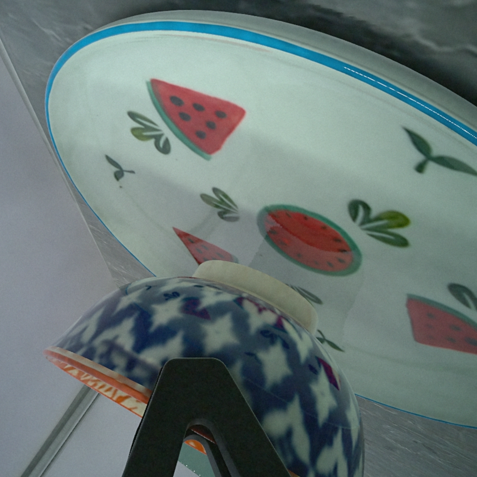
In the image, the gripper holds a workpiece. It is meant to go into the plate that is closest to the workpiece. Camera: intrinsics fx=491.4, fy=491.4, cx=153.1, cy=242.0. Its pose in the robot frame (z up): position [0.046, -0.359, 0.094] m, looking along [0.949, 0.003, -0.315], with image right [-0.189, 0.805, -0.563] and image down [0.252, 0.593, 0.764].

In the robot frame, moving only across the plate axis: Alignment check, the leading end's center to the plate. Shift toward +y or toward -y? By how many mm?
3 mm -y
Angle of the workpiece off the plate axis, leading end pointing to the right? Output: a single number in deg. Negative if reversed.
-6
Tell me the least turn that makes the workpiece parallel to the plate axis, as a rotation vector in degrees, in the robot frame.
[6, 1, 0]
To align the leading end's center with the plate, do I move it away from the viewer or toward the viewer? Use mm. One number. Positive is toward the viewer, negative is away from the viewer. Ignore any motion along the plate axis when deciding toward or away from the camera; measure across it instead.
9
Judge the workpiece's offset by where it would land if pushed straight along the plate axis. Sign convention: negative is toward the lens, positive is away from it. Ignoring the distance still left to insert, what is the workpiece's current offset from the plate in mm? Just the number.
9
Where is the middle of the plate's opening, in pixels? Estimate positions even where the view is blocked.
(268, 269)
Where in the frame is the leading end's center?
(256, 293)
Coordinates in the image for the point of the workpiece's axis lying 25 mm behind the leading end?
(229, 351)
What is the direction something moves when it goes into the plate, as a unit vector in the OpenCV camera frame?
[0.56, -0.76, 0.31]
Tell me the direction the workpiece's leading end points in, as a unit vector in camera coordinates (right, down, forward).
[0.47, -0.82, 0.33]
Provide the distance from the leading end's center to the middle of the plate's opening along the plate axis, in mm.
7
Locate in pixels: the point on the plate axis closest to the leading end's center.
(258, 285)
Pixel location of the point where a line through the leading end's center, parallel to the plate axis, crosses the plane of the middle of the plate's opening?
(266, 278)
